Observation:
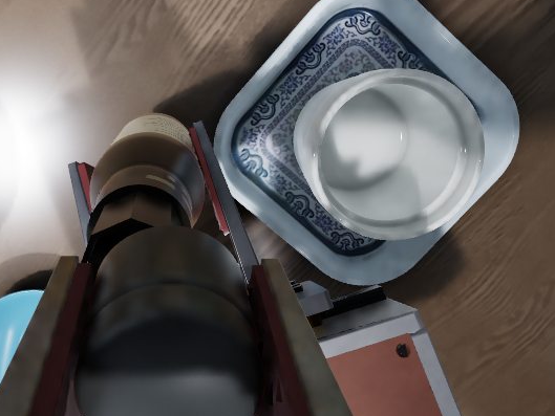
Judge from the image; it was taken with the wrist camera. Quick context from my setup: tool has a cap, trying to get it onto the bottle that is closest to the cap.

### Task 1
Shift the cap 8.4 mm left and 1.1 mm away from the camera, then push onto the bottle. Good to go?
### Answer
Not yet. Swing the cap's back end 8° toward the camera, pivoting on its leading end. Then make that move, and push it straight on.
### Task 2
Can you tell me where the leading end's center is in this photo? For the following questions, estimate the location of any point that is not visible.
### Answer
[169, 293]
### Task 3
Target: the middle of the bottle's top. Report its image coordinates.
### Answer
[132, 271]
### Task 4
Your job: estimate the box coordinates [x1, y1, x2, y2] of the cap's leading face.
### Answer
[94, 225, 244, 355]
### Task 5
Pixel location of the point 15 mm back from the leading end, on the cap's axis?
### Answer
[169, 342]
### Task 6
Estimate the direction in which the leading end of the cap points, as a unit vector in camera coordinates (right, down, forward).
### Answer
[-0.02, -0.29, 0.96]
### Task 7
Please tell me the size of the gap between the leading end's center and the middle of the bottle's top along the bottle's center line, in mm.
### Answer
11.7
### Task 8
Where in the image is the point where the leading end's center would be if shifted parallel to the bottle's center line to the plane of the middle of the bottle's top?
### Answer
[169, 269]
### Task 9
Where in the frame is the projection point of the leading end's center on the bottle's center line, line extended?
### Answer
[128, 295]
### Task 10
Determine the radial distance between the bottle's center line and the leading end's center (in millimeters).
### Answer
8.5
